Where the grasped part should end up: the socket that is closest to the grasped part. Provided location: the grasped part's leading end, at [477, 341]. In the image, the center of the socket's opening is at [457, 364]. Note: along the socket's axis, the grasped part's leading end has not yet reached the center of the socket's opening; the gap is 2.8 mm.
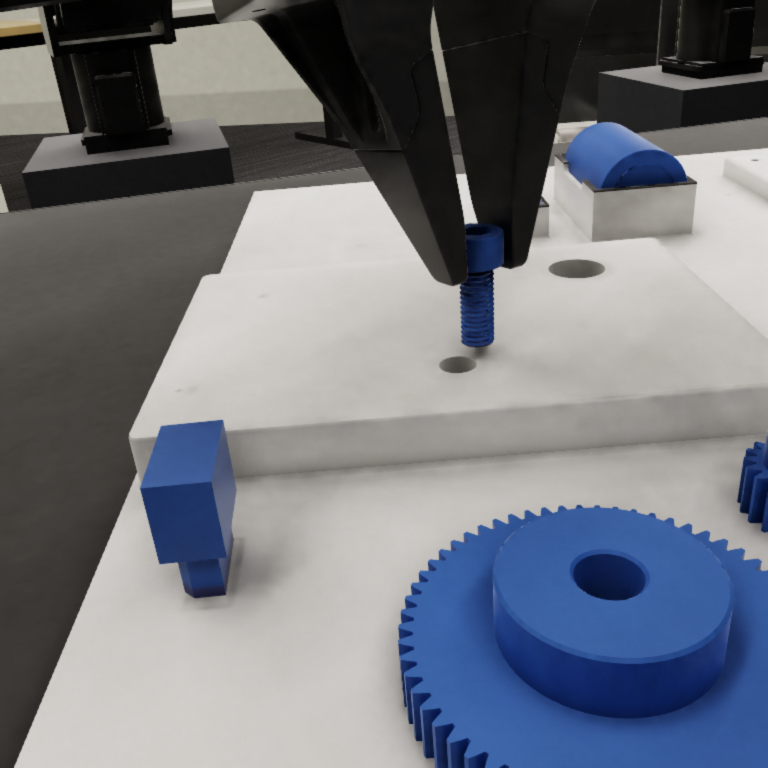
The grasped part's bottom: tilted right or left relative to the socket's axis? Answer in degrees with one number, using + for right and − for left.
0

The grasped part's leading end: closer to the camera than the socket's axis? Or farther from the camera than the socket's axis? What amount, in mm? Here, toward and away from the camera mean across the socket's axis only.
Farther, 6.7 mm

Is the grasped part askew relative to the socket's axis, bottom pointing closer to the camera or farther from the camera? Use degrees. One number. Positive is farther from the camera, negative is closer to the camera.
0
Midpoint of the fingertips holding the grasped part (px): [482, 272]
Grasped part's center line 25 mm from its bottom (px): [475, 244]
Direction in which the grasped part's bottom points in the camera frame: [0.07, 0.88, 0.46]
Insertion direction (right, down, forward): [0.07, 0.88, 0.46]
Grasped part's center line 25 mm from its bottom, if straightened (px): [475, 244]
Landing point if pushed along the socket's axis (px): [478, 351]
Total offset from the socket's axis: 8.3 mm
